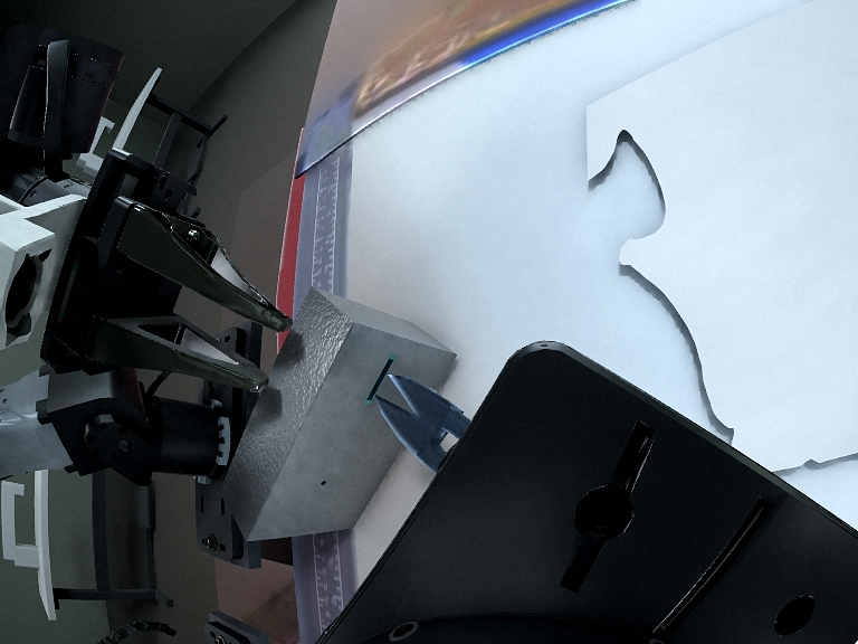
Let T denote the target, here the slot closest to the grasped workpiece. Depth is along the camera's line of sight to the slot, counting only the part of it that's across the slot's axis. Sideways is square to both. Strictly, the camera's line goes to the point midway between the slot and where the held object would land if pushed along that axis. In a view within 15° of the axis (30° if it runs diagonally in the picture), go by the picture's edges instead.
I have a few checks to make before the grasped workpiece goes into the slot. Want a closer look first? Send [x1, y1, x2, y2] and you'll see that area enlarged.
[290, 310, 480, 500]
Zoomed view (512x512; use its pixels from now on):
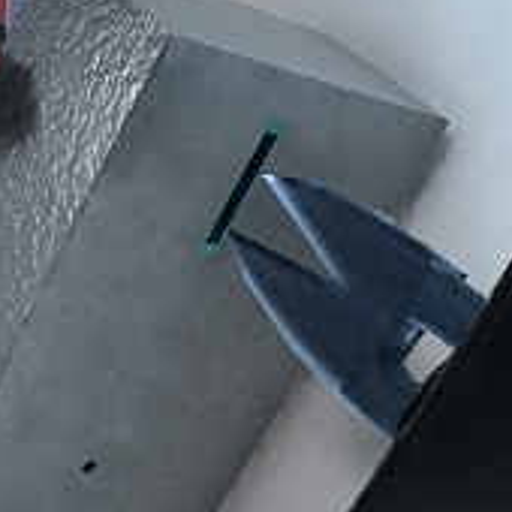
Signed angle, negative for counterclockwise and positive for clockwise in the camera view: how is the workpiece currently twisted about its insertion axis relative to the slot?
7°
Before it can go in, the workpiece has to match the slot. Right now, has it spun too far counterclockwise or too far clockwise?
clockwise
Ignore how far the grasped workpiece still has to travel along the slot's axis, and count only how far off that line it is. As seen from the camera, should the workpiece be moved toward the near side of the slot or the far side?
far
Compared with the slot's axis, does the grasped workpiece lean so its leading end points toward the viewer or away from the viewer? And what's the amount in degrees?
2 degrees toward
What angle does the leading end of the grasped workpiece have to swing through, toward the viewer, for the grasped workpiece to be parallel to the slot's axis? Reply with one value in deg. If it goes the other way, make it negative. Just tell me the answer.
-2
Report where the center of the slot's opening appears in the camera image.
(241, 189)
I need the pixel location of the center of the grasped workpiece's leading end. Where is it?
(247, 201)
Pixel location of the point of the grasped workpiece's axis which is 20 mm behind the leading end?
(333, 277)
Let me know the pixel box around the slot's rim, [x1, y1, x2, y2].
[204, 132, 278, 244]
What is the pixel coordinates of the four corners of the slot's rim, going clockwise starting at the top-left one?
(265, 132), (278, 135), (218, 244), (204, 242)
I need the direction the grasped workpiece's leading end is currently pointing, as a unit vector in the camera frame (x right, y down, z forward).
[-0.67, -0.45, 0.59]
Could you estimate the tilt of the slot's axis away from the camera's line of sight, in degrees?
51
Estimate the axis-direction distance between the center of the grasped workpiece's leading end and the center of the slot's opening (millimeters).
10.2
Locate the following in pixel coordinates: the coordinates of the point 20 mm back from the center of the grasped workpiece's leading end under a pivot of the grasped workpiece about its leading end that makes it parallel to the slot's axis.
(330, 277)
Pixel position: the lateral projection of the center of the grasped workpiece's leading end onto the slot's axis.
(278, 223)
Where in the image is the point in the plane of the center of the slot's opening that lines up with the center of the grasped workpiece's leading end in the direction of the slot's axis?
(209, 166)
